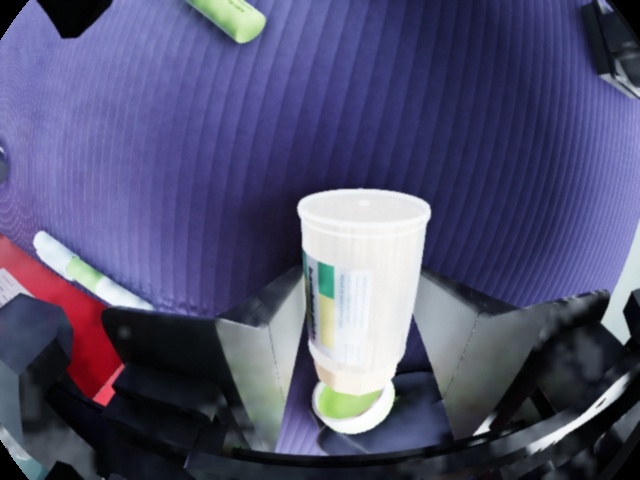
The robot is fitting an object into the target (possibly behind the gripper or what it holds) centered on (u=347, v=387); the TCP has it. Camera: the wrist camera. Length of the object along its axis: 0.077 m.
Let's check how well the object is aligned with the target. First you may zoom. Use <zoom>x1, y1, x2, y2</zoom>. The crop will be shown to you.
<zoom>190, 70, 580, 460</zoom>
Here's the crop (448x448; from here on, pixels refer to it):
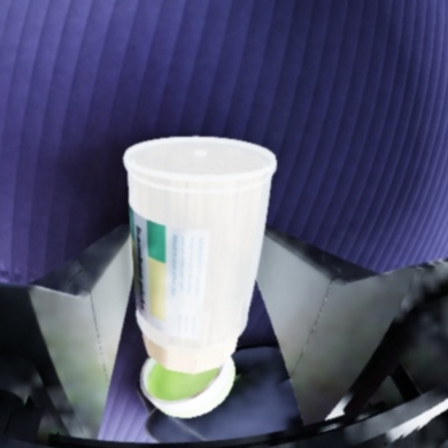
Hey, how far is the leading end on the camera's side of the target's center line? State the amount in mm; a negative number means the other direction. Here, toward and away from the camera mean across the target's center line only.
+8.5
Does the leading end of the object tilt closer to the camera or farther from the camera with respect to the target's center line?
Farther
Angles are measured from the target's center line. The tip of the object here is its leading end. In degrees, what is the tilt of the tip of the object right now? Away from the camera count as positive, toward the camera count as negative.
+15°
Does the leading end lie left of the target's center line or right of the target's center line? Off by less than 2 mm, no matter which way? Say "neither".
Right
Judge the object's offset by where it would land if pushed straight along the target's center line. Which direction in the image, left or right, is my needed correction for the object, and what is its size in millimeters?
Left, 10.9 mm
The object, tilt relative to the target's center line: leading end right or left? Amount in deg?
23° left
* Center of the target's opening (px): (181, 365)
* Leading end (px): (190, 335)
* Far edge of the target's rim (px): (166, 342)
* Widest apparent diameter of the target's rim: 85 px
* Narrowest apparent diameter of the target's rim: 58 px
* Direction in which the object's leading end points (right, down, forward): [0.03, 0.92, 0.38]
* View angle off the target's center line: 44°
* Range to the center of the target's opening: 14.9 cm
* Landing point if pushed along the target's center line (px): (207, 362)
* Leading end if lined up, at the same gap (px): (161, 339)
